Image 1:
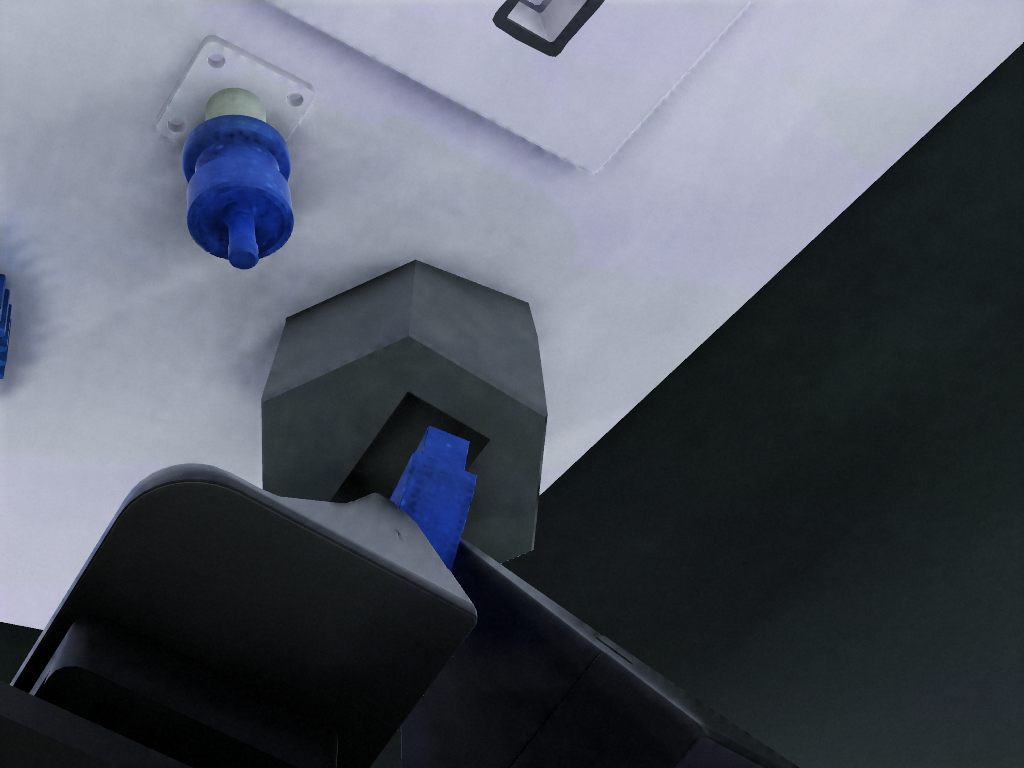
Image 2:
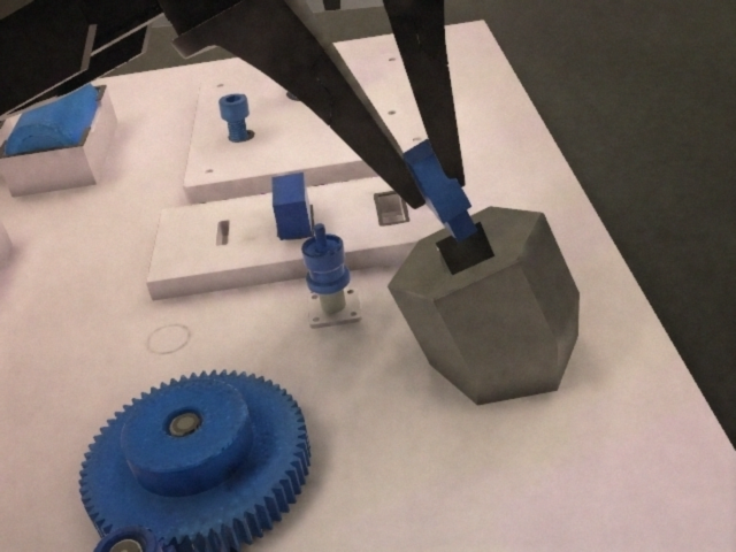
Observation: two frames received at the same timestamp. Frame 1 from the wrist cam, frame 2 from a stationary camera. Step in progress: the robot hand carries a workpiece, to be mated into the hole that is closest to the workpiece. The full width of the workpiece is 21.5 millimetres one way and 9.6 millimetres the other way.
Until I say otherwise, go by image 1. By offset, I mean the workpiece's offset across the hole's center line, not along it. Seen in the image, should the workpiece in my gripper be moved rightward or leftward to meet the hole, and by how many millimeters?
Leftward, 4 mm
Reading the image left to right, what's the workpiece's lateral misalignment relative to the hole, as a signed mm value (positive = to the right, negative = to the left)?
+4 mm
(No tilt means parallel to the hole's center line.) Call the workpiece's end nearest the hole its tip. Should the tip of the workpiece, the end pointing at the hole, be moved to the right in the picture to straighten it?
No
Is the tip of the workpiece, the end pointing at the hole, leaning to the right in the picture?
Yes
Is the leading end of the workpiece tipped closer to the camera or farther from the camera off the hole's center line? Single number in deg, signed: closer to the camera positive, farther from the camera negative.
8
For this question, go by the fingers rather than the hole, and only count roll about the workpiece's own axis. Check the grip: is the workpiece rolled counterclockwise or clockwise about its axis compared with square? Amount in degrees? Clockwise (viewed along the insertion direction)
10 deg counterclockwise
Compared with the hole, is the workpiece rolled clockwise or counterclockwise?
counterclockwise
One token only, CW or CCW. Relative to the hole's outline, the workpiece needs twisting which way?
CW
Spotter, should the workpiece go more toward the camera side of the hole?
No
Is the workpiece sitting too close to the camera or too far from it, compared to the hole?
Too close
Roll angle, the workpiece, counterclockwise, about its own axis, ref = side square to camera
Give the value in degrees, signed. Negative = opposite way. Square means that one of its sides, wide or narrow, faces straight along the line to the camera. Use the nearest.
-13
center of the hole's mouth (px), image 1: (402, 479)
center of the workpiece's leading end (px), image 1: (426, 477)
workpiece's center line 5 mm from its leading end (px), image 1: (421, 498)
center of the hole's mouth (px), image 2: (463, 249)
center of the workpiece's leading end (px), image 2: (456, 224)
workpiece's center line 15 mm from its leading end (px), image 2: (435, 184)
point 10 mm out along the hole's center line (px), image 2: (449, 220)
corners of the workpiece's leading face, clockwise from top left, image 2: (436, 217), (454, 206), (478, 231), (458, 243)
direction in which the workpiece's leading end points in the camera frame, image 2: [0.45, 0.72, 0.52]
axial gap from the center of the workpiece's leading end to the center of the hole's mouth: 6 mm
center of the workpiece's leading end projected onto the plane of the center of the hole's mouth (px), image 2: (464, 240)
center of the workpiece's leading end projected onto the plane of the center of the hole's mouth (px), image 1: (427, 458)
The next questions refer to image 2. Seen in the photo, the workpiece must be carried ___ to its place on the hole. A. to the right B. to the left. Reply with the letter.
B
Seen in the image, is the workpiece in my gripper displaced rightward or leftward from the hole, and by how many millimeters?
Rightward, 1 mm
